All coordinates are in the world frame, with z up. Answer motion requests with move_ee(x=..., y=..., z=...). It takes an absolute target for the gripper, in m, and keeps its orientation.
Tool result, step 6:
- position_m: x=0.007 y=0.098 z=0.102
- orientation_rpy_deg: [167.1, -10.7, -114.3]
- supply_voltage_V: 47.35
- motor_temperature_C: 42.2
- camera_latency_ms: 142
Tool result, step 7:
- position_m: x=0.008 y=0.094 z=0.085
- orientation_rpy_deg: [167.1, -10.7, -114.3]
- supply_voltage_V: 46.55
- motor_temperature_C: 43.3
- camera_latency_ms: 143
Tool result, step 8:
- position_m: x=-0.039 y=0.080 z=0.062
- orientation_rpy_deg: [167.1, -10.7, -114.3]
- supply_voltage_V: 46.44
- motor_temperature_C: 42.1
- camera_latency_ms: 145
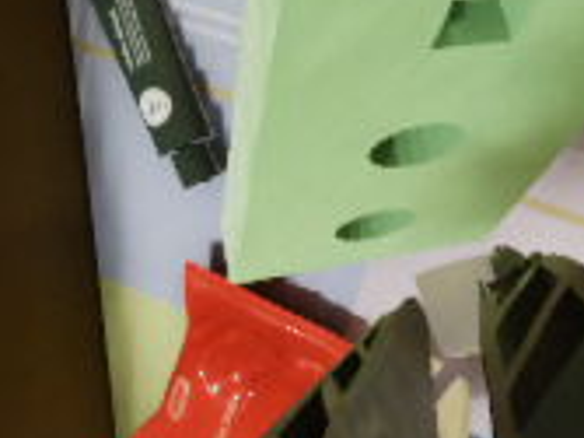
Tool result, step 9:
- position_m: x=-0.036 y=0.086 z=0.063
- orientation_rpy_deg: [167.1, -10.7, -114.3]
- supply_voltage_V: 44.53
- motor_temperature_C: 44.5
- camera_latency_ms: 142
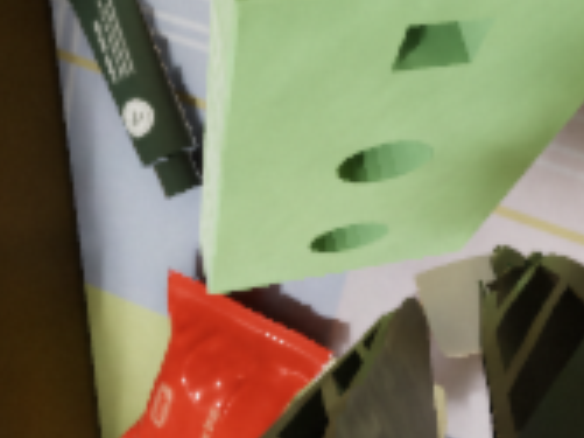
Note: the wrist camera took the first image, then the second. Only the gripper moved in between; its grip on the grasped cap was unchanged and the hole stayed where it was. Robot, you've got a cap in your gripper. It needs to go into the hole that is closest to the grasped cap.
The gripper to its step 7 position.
move_ee(x=0.008, y=0.094, z=0.085)

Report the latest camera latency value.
142 ms
